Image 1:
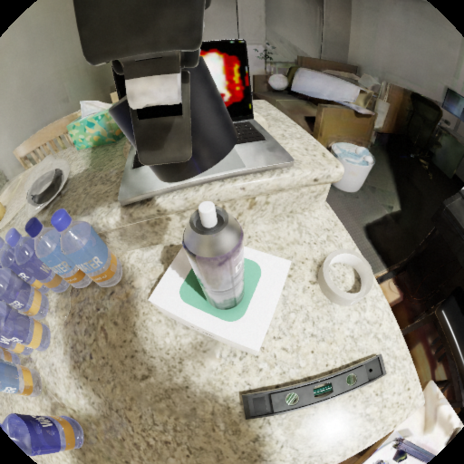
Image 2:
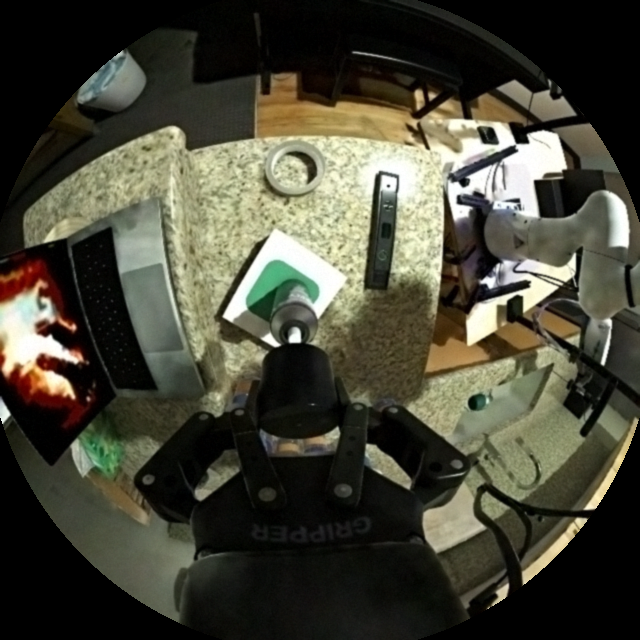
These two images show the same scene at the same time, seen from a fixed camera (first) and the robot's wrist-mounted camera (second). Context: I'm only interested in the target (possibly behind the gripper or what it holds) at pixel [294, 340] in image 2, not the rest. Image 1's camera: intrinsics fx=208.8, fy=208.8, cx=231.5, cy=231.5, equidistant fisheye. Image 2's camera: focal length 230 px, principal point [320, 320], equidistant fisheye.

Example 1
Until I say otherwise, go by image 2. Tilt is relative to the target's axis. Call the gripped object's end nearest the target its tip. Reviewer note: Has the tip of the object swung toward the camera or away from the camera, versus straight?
The tip has swung 17.2° toward the camera.

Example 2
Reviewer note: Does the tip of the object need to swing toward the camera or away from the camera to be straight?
The tip needs to swing 17.2° away from the camera.

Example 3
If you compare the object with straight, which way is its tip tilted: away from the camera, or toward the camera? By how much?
Toward the camera, 17.2 degrees
